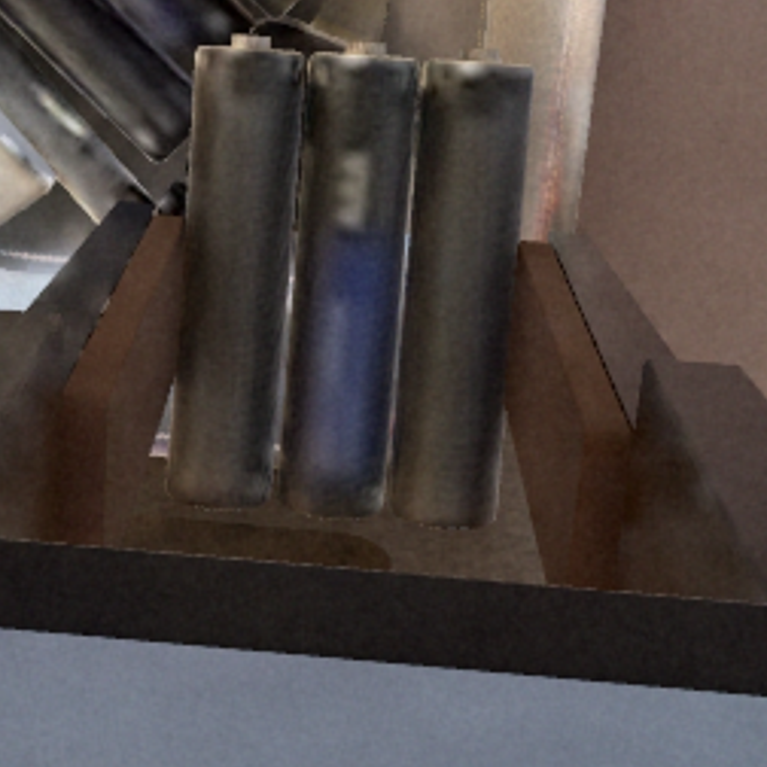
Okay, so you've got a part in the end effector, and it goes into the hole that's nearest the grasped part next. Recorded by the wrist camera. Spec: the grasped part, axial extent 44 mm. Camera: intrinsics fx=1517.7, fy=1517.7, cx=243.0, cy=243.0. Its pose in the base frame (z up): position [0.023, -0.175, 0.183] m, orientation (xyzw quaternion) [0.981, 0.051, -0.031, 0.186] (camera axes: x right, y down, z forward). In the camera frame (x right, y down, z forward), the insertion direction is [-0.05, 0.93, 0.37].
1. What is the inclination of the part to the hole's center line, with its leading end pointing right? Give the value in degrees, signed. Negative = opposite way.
0

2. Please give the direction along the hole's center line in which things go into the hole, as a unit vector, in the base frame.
[0.04, -1.00, 0.00]

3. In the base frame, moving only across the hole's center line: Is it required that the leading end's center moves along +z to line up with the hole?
no

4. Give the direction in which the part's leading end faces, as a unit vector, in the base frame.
[0.04, -0.97, 0.24]

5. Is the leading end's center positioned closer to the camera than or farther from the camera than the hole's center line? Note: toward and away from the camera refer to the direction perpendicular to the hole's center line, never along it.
closer

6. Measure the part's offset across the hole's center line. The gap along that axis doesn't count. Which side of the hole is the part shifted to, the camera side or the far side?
The camera side, 8.9 mm.

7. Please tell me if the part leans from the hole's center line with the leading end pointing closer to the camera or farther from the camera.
closer

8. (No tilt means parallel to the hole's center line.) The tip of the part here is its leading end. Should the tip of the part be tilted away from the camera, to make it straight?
Yes

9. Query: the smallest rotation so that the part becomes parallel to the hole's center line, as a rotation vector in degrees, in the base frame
[14, 1, 0]

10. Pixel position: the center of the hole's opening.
x=233, y=550

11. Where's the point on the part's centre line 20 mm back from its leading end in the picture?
x=345, y=302

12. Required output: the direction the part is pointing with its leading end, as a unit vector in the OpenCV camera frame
[-0.07, 0.99, 0.13]

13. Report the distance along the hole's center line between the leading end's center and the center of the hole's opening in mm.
11.4 mm

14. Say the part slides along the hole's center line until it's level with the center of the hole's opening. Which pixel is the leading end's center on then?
x=321, y=607

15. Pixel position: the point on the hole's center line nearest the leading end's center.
x=238, y=455
